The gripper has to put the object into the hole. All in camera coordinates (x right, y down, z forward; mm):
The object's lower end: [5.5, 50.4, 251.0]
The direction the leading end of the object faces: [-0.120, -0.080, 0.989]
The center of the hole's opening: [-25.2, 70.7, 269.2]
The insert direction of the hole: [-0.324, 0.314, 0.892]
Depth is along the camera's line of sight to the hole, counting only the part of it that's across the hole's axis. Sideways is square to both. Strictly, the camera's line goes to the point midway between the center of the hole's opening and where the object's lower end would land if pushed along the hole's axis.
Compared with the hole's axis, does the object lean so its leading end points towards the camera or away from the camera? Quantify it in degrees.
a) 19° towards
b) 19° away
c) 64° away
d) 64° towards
b

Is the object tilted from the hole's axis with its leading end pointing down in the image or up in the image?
Up

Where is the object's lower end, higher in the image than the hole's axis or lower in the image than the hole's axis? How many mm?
4.7 mm higher

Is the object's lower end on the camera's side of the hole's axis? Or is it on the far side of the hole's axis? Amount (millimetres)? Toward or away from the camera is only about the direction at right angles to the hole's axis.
24.6 mm to the far side
